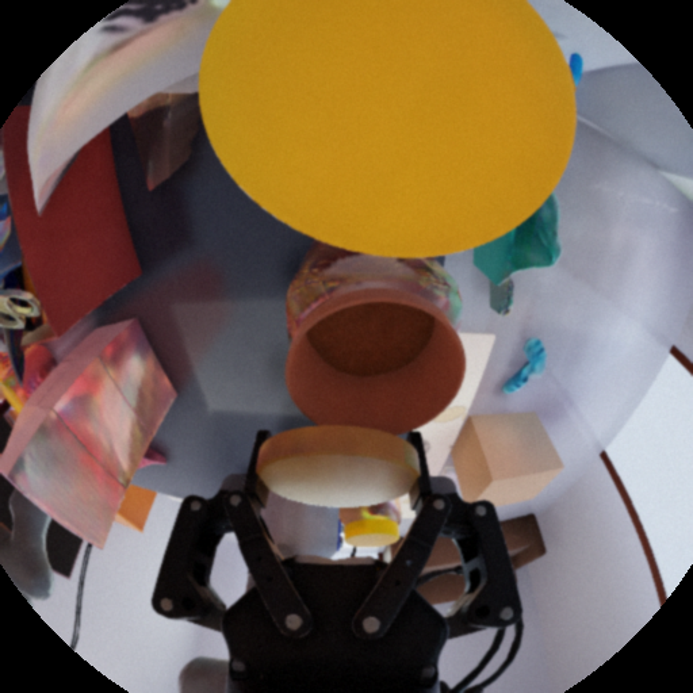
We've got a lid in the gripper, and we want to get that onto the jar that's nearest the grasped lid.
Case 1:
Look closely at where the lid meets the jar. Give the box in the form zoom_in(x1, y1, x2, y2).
zoom_in(250, 170, 640, 560)
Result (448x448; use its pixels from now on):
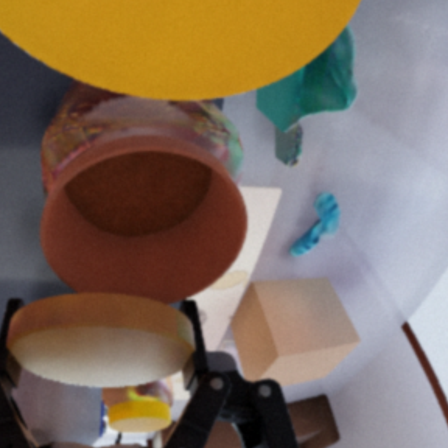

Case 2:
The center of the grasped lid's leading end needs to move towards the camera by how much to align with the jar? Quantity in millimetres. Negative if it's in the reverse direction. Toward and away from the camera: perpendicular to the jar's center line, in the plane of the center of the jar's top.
+47

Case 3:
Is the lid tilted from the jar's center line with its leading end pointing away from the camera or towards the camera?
towards

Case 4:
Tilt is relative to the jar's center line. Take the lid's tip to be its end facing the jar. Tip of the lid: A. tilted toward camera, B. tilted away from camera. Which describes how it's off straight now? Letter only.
A
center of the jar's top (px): x=145, y=243
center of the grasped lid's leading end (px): x=101, y=339
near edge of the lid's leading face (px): x=94, y=292
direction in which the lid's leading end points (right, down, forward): [0.01, -0.67, 0.74]
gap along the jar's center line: 9 mm
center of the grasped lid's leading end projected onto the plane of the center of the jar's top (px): x=101, y=322
